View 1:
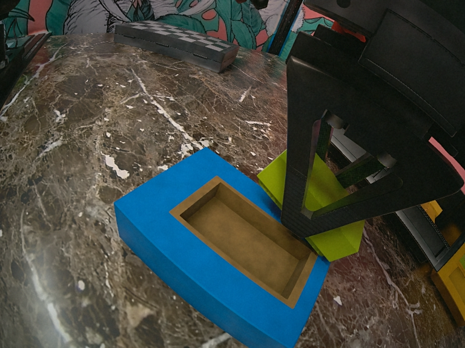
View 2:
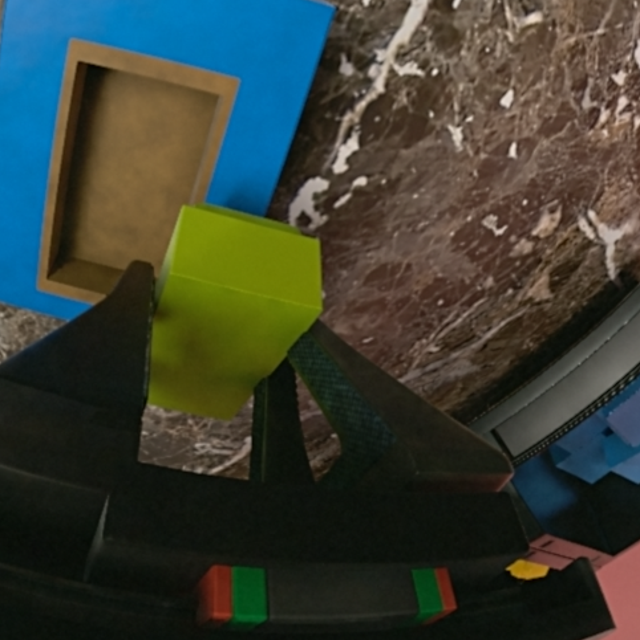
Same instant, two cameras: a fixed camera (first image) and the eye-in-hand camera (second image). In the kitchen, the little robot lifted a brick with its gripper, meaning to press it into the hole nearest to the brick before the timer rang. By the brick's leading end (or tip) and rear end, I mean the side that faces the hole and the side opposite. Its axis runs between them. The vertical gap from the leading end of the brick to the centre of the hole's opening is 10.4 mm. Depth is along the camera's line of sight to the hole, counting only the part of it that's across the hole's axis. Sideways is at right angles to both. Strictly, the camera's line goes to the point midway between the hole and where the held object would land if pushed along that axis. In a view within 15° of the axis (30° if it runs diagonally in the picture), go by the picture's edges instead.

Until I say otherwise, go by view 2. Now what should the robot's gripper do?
Tilt the brick's rear end 2 degrees right and 16 degrees closer to the camera, pivoting on its leading end. Move the brick 27.8 mm left and 15.8 mm closer to the camera. Then slide it straight in.
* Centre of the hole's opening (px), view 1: [250, 236]
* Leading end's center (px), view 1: [299, 209]
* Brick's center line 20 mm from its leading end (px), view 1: [325, 194]
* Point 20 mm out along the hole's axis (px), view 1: [266, 215]
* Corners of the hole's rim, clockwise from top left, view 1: [179, 215], [220, 182], [311, 250], [287, 299]
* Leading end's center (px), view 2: [215, 286]
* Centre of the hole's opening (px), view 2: [123, 198]
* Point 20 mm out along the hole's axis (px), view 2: [109, 239]
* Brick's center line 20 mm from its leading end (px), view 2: [207, 351]
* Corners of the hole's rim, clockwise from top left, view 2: [77, 59], [224, 95], [163, 308], [46, 279]
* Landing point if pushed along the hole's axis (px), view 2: [216, 263]
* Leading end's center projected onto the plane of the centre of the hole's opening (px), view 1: [291, 219]
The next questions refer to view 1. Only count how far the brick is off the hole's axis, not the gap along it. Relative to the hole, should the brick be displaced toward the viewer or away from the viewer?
Toward the viewer
